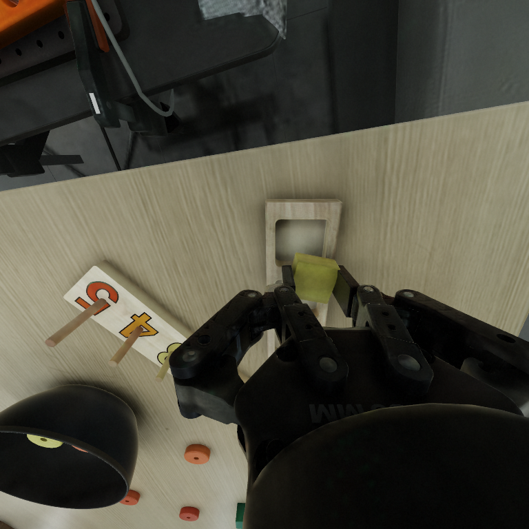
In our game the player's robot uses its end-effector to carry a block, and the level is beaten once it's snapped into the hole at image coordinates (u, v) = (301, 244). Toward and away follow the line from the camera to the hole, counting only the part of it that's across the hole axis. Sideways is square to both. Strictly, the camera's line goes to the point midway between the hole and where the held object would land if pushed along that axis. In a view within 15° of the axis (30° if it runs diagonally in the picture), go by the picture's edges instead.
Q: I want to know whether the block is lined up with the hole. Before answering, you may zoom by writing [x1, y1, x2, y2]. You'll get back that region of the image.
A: [220, 180, 370, 330]
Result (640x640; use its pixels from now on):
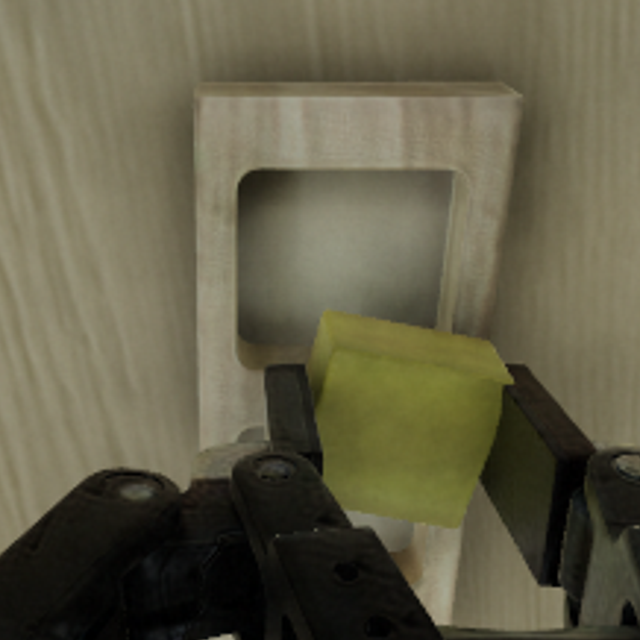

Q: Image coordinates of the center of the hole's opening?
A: (346, 275)

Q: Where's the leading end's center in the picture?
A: (383, 396)

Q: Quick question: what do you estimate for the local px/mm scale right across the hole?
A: 5.7

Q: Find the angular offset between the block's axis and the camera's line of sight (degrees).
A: 30

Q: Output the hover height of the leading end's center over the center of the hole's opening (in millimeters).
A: 3

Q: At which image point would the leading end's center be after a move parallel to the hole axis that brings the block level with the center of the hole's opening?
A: (381, 388)

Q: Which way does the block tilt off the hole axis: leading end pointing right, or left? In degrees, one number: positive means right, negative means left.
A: 0

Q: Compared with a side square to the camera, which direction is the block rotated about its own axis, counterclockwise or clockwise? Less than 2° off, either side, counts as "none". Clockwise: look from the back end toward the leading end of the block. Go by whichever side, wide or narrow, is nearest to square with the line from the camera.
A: Clockwise

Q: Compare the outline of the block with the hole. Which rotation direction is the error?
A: Clockwise

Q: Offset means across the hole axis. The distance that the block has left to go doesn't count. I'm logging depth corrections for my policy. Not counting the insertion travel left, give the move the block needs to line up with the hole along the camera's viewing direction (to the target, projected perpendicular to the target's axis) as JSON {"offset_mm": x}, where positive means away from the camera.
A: {"offset_mm": -24}

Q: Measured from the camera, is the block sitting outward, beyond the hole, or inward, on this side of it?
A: Outward

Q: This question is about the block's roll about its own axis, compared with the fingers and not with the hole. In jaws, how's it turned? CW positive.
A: +12°

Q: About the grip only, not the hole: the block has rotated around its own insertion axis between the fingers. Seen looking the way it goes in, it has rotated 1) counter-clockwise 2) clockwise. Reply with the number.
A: 2
